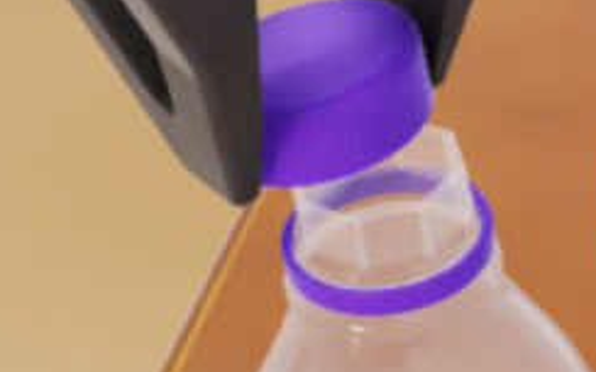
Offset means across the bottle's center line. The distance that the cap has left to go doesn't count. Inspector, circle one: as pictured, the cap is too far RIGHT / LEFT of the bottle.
Left
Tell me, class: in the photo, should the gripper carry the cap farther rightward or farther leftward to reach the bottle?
It should carry it farther rightward.
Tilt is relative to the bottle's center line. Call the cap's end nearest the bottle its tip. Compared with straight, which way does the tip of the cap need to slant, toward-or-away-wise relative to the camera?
Away from the camera
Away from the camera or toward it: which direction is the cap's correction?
Toward the camera.
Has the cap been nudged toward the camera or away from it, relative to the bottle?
Away from it
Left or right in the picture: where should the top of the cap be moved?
Right
